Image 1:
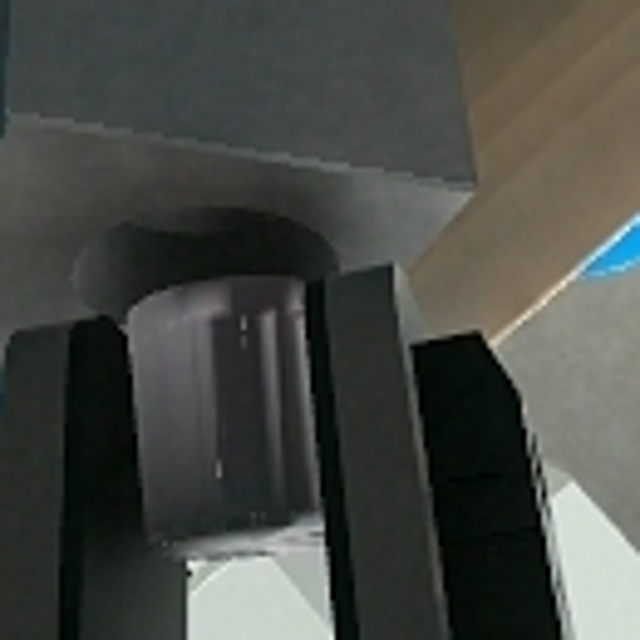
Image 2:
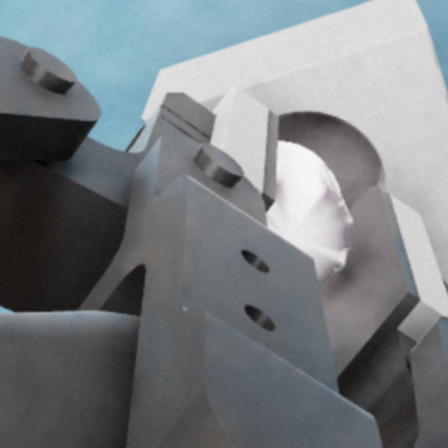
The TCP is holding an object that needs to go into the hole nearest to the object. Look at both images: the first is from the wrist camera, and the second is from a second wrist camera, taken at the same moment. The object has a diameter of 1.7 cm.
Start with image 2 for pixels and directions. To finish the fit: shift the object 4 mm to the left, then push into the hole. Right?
Not yet. That move goes the wrong way. Tilt the object's tail end 6 deg to the left and 8 deg further from the camera, pivoting on its leading end. Shift the object 4 mm to the right. Then slide it straight in.
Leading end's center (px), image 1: x=234, y=312
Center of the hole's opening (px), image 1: x=206, y=277
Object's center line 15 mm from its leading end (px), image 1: x=250, y=502
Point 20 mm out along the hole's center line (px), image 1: x=213, y=509
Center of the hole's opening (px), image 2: x=305, y=188
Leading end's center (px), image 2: x=275, y=203
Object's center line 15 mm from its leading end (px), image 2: x=287, y=231
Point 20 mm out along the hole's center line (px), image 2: x=306, y=243
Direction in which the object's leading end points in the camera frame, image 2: [-0.07, -0.21, 0.97]
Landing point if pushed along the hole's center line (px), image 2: x=276, y=190
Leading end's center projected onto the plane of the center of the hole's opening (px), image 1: x=232, y=255
